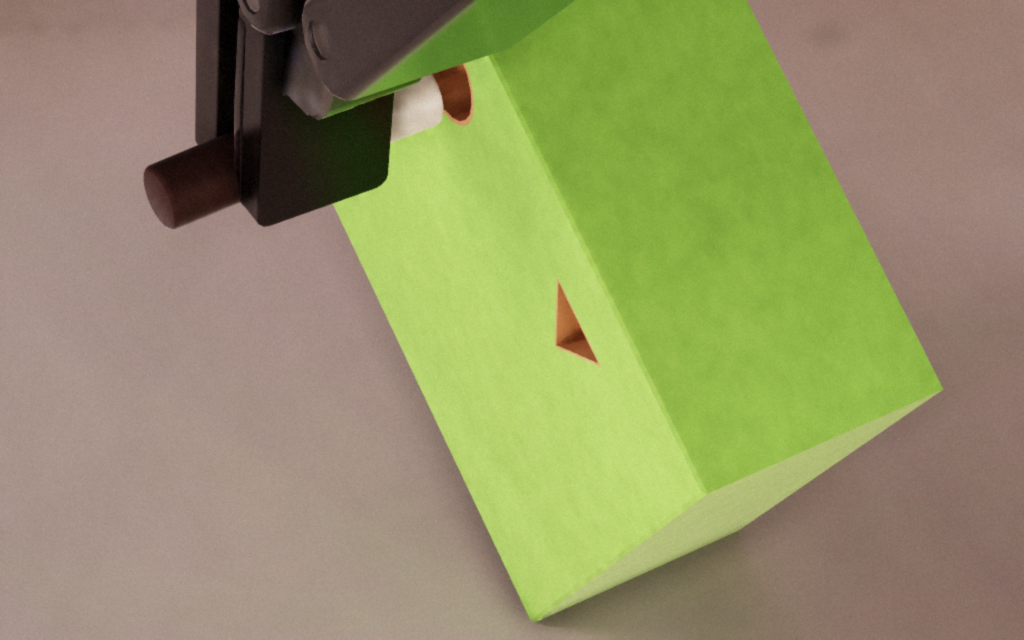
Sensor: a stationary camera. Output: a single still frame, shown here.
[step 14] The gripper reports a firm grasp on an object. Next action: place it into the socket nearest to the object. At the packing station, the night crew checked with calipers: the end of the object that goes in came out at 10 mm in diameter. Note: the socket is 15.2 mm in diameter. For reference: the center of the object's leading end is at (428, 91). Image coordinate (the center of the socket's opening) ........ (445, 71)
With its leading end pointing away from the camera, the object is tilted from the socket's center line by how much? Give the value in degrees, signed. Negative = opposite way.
1.4
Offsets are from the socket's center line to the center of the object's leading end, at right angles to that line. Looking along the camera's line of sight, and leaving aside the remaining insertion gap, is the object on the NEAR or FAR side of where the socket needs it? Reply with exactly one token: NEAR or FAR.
FAR
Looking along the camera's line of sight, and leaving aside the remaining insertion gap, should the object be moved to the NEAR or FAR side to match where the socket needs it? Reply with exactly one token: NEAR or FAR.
NEAR
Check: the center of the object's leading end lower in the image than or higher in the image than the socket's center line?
Lower
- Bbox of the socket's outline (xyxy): [420, 22, 471, 121]
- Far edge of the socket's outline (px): (427, 78)
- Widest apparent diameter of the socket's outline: 105 px
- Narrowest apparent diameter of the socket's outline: 38 px
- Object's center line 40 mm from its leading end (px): (184, 184)
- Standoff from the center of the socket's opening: 3 mm
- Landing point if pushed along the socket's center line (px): (444, 85)
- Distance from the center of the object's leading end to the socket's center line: 3 mm
